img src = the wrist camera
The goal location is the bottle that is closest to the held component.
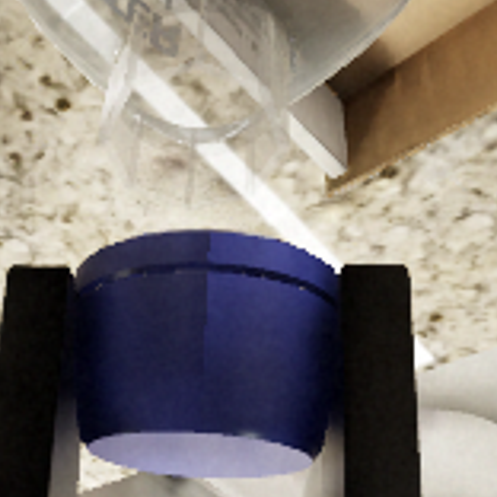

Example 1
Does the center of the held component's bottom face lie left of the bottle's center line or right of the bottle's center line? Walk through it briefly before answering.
Leading end at (205, 281), bottle at (192, 142)
Gap along the axis ≈ 24.1 mm
Pushed straight on, it lands at (214, 151)
Its miss has a component of 23.1 px right
Scale that way ≈ 7.33 px/mm
Offset = 23.1 / 7.33 = 3.2 mm
Final answer: right
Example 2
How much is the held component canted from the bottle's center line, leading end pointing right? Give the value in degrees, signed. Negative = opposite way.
-2
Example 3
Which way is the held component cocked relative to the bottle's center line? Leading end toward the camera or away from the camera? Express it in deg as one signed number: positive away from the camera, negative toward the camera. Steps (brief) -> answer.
If it were straight, the held component would be seen about 48° from end-on
It's seen about 67° from end-on
Its rear end leans 67 - 48 = 19° away from the camera, so its leading end points toward the camera
Final answer: -19
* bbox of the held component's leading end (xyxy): [74, 222, 341, 325]
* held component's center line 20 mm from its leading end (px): (197, 444)
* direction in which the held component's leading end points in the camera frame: [0.09, -0.94, 0.32]
